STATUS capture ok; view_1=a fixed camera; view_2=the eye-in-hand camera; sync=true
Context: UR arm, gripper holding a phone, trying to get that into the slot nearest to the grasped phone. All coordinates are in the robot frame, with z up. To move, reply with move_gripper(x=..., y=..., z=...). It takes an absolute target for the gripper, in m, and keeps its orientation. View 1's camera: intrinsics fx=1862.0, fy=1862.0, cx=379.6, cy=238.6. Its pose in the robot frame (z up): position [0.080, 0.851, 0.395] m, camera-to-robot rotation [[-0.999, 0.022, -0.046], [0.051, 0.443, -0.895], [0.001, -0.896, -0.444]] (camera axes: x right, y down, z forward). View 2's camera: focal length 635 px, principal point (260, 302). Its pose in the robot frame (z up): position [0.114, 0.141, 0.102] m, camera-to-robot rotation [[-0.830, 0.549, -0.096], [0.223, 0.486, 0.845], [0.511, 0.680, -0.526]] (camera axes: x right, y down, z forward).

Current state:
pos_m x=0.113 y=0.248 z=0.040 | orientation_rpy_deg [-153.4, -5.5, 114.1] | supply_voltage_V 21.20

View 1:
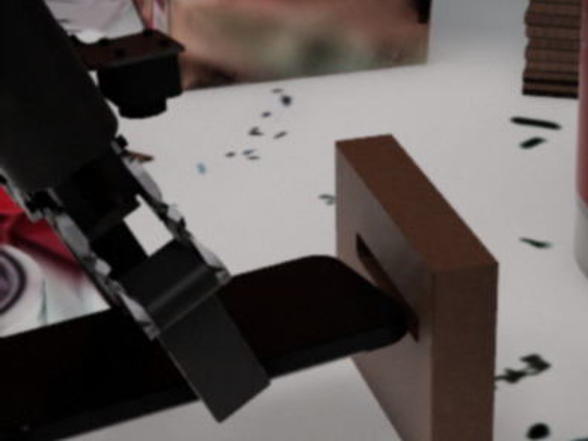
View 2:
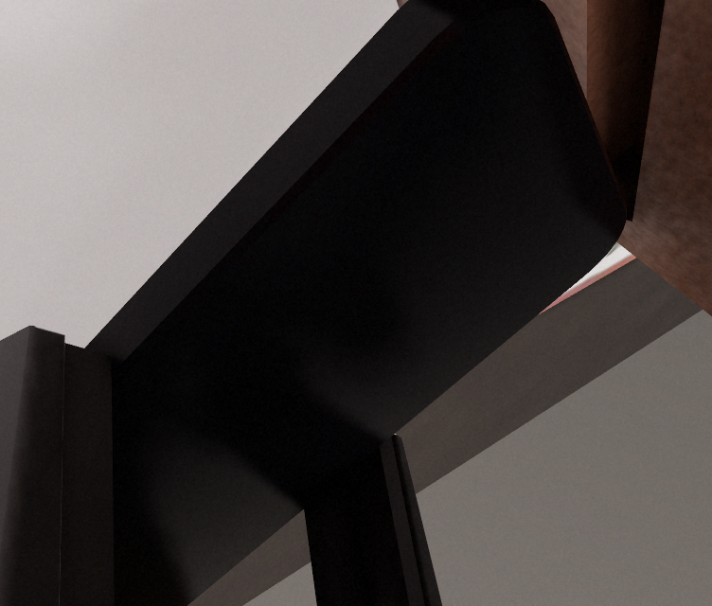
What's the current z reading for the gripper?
0.040 m
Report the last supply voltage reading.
21.20 V
